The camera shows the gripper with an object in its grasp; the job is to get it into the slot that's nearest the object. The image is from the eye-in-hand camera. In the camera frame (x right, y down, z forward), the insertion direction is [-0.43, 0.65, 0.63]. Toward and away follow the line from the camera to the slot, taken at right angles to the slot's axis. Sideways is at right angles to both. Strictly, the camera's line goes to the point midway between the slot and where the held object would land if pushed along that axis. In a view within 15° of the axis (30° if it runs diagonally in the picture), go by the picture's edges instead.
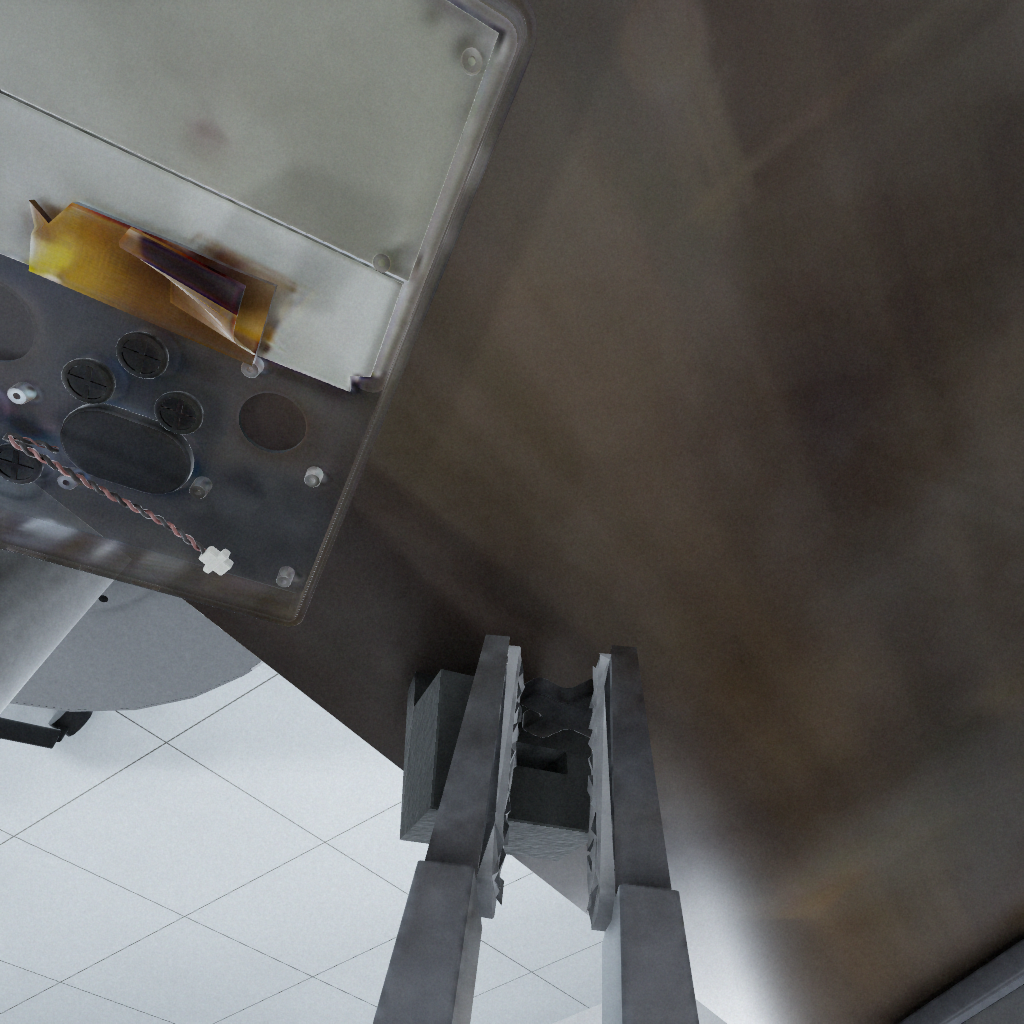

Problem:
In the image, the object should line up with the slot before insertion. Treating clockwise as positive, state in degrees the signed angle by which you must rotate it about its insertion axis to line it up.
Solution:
-3°
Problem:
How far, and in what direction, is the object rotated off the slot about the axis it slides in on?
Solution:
3 degrees clockwise
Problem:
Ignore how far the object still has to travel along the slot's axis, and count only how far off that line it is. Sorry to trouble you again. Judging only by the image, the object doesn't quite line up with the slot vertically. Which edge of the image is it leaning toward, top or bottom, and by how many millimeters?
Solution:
Top, 2 mm
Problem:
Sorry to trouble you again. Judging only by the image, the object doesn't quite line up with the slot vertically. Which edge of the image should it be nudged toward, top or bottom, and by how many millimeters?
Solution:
Bottom, 2 mm
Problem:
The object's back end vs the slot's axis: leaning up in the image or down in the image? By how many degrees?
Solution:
Down, 13°
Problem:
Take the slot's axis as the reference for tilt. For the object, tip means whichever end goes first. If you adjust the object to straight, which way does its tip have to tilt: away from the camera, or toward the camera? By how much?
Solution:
Away from the camera, 9 degrees
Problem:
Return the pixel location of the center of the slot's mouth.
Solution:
x=519, y=753
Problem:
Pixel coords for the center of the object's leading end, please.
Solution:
x=531, y=726
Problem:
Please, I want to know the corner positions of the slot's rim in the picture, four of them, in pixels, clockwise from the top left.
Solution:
x=470, y=732, x=566, y=751, x=567, y=774, x=469, y=756
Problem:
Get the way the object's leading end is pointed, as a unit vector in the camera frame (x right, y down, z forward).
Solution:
[-0.66, 0.51, 0.55]
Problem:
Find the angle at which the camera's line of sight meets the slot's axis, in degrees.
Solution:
35°
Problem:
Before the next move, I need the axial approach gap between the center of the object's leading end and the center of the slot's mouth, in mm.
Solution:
9 mm
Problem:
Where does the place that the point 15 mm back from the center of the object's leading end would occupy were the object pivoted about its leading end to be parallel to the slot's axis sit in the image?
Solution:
x=565, y=693
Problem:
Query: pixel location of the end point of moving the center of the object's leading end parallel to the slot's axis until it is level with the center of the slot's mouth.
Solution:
x=512, y=744
